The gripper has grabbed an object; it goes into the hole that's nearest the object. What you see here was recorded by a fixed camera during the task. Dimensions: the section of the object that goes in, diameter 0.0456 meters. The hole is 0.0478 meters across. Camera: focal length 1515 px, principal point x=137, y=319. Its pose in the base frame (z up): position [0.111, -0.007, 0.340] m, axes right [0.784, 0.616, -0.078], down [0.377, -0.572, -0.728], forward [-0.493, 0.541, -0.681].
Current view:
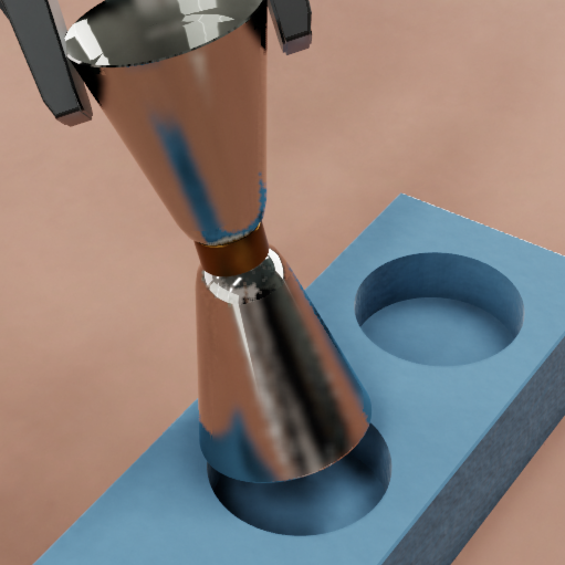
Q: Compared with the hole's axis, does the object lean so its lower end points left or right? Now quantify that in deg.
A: 12.4 deg right
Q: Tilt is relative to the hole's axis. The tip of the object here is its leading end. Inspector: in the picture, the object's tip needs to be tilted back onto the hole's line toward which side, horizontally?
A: Left
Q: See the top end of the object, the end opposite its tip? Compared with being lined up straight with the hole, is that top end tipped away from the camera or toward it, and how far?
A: Away from the camera, 8.7 degrees.
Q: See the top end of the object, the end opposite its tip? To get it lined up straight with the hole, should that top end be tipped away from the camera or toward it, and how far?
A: Toward the camera, 8.7 degrees.
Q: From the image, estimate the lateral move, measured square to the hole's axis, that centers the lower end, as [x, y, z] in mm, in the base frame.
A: [6.6, -3.6, 0.0]
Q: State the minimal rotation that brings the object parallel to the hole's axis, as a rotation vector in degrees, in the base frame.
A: [0, 15, 0]
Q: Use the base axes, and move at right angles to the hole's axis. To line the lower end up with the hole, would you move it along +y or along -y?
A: -y
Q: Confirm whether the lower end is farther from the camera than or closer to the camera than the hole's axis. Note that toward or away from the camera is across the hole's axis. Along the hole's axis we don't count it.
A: farther
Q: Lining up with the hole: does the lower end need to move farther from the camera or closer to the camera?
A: closer
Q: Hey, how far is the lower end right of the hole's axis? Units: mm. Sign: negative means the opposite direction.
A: -3.4
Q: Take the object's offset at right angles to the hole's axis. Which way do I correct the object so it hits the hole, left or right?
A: right
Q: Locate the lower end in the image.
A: x=285, y=423
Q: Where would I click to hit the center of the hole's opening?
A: x=298, y=463
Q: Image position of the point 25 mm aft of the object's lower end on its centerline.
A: x=262, y=347
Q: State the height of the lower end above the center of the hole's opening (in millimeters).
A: 7.8
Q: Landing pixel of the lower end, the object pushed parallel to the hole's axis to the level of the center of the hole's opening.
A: x=285, y=444
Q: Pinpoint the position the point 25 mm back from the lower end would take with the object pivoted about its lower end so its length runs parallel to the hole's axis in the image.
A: x=283, y=355
